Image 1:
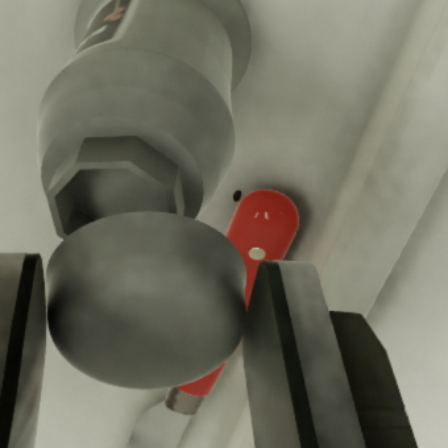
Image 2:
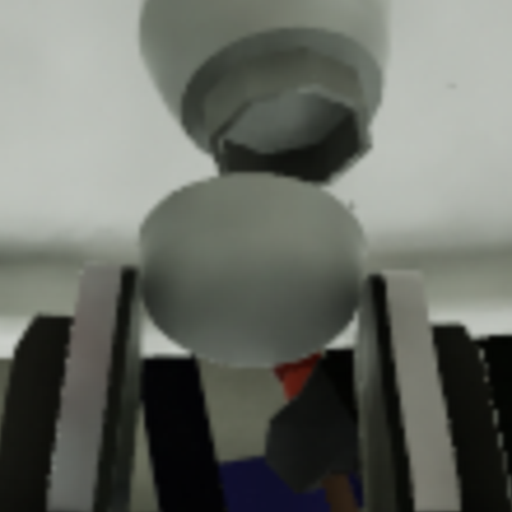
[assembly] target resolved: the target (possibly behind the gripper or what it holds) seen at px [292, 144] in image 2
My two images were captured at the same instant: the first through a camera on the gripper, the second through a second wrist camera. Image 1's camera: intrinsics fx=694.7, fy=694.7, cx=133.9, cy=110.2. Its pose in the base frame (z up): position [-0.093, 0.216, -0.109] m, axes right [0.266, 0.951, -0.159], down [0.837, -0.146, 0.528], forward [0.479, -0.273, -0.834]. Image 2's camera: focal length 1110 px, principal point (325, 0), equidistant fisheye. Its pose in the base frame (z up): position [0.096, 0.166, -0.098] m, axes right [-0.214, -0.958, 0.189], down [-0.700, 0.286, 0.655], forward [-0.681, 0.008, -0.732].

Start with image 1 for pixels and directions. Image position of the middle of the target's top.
(112, 214)

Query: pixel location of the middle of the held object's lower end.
(146, 282)

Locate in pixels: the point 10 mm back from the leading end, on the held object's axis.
(147, 340)

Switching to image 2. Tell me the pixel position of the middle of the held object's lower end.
(251, 252)

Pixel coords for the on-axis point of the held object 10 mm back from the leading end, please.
(251, 313)

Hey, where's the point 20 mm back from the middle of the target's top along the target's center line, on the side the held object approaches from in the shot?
(318, 259)

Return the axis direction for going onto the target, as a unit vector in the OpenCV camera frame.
[-0.19, -0.65, 0.73]

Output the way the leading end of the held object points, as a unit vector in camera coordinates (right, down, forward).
[-0.04, -0.60, 0.80]

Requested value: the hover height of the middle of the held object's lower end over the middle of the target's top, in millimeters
16.3 mm

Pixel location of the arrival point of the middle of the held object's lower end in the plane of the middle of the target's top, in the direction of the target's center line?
(235, 158)

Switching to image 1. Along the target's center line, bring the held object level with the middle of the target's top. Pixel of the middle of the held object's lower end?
(160, 211)

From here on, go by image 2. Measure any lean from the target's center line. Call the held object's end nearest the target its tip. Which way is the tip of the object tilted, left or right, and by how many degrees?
Right, 8 degrees

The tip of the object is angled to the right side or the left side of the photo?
It is angled to the right side.

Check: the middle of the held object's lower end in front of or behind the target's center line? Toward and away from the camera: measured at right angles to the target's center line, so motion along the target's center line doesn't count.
behind

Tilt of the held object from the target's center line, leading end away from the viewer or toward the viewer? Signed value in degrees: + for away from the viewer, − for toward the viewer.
6

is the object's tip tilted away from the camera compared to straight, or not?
yes
